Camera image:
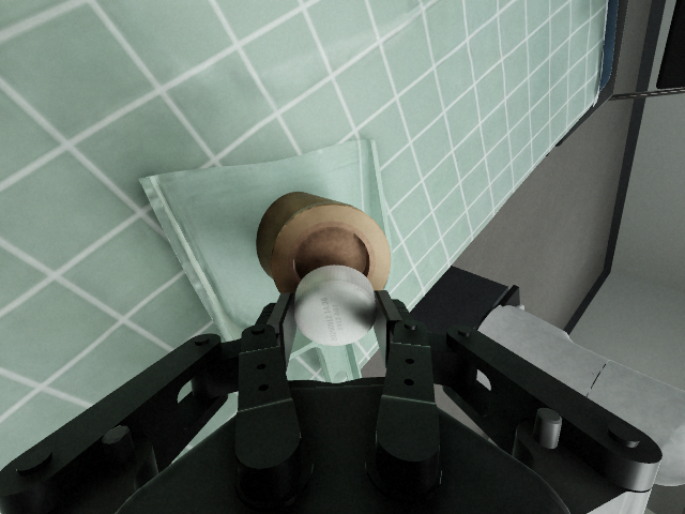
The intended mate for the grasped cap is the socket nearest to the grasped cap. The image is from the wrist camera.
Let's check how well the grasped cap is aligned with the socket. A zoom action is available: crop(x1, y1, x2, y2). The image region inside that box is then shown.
crop(240, 200, 440, 400)
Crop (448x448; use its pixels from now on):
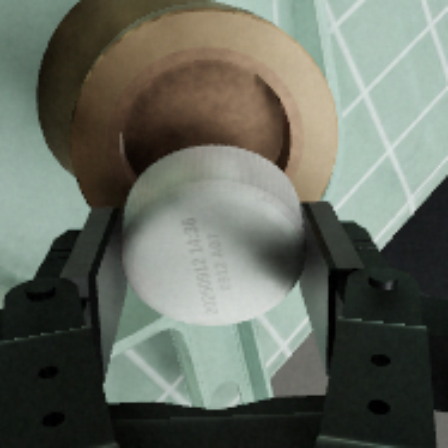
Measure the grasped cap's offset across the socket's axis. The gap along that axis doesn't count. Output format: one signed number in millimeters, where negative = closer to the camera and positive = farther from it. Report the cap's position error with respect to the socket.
14.1
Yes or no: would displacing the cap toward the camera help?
Yes
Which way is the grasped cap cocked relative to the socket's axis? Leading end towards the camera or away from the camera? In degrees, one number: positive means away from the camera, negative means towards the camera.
-14
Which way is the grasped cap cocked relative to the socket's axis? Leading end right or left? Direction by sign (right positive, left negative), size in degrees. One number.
7
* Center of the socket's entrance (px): x=206, y=144
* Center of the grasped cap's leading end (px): x=212, y=217
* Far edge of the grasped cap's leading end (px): x=230, y=280
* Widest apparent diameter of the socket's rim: 171 px
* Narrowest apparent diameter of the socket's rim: 162 px
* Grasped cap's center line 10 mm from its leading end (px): x=213, y=245
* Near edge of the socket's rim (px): x=188, y=62
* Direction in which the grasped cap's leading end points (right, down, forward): [-0.04, -0.52, 0.86]
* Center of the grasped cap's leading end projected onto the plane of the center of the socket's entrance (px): x=208, y=198
